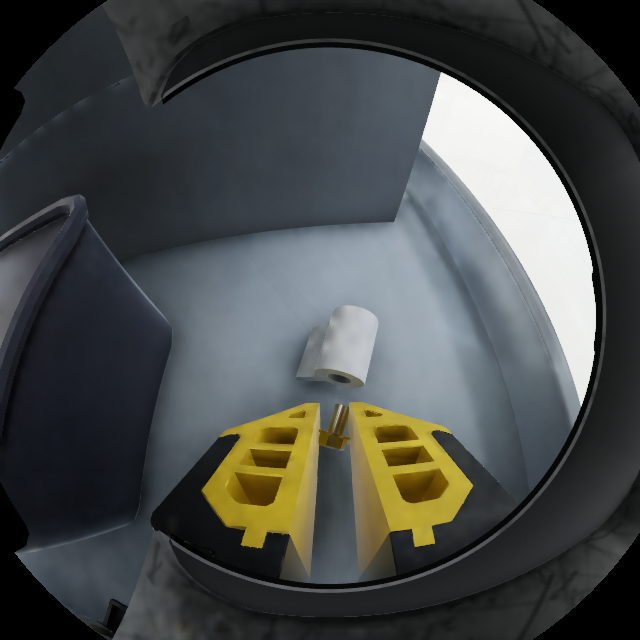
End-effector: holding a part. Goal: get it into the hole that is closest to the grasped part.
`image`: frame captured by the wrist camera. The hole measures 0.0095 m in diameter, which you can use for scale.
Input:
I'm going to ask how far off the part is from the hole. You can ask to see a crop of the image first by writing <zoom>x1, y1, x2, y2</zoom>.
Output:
<zoom>270, 340, 390, 460</zoom>
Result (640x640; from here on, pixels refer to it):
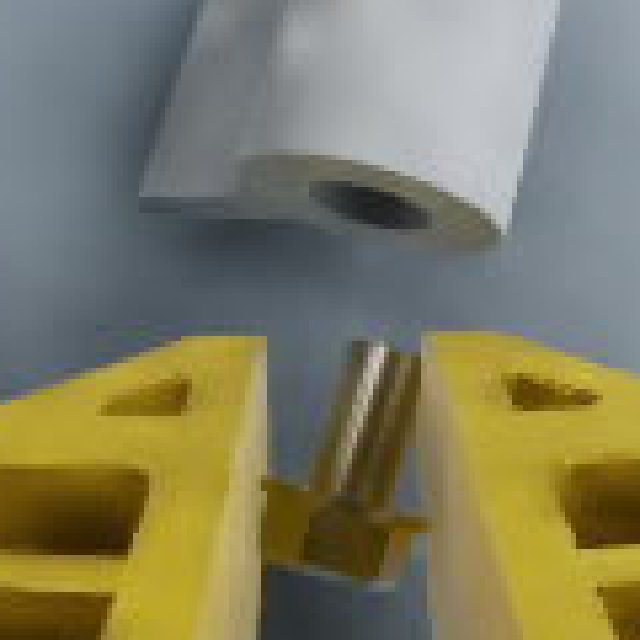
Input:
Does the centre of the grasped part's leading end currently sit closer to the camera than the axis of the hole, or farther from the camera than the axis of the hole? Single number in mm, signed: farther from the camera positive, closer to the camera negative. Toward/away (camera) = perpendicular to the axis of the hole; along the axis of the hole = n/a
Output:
1.7
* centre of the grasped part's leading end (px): (389, 351)
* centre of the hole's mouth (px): (368, 206)
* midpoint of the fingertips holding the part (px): (342, 391)
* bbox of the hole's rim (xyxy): [306, 181, 432, 230]
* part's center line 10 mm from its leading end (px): (350, 485)
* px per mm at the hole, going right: 13.8
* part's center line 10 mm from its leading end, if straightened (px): (351, 484)
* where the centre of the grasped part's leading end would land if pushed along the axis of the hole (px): (422, 227)
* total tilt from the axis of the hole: 5°
